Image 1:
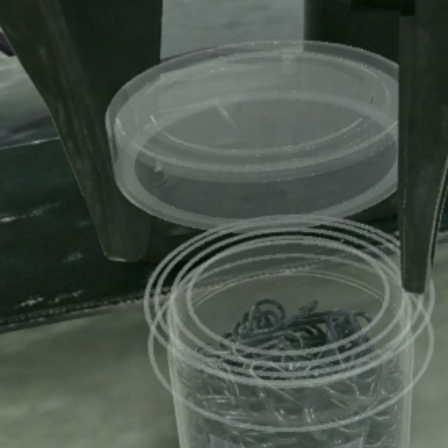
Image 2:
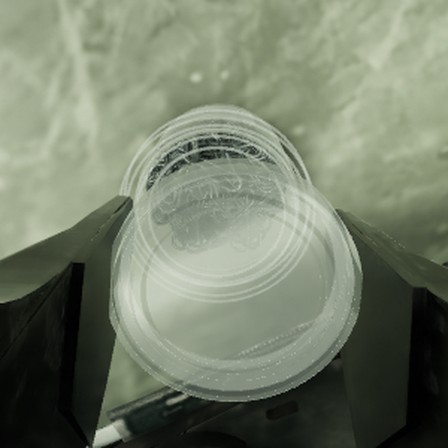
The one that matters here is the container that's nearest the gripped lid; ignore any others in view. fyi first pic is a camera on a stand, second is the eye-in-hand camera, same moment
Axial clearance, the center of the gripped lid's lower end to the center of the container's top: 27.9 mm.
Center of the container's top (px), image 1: (286, 287)
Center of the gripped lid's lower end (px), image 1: (263, 154)
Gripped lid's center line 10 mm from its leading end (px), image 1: (260, 106)
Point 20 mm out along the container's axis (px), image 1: (282, 203)
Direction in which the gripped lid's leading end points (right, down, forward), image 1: [0.10, 0.82, 0.56]
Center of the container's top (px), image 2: (216, 215)
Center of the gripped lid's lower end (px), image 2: (232, 272)
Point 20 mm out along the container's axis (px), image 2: (215, 241)
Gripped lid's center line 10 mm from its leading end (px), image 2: (233, 291)
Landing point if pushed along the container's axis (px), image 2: (231, 230)
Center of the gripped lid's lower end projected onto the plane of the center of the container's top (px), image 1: (270, 272)
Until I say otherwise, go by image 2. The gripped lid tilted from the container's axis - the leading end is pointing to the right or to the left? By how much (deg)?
0°
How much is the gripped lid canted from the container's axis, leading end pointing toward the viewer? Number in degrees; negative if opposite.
0
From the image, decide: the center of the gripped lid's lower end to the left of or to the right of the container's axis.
Right
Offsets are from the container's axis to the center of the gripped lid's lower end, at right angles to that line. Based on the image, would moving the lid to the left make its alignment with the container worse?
No
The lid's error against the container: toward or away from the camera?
Away
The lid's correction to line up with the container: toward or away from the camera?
Toward
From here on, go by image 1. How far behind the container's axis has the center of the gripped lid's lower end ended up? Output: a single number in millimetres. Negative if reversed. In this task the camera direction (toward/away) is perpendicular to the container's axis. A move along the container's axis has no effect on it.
6
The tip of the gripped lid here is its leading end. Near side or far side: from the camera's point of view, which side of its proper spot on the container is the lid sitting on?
Far side
